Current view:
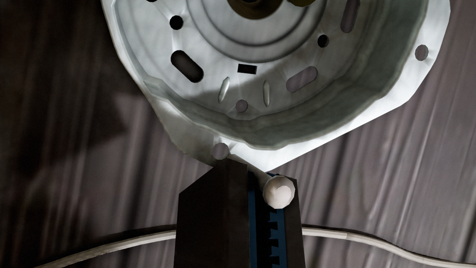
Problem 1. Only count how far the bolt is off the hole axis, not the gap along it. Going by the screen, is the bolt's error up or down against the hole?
The error is down on the screen.

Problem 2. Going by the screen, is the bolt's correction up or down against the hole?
The correction is up on the screen.

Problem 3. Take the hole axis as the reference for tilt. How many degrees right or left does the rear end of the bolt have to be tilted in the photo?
5° left.

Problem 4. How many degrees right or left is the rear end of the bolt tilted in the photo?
5° right.

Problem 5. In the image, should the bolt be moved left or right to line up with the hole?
Left

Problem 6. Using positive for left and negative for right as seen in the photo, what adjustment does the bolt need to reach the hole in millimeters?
+2 mm
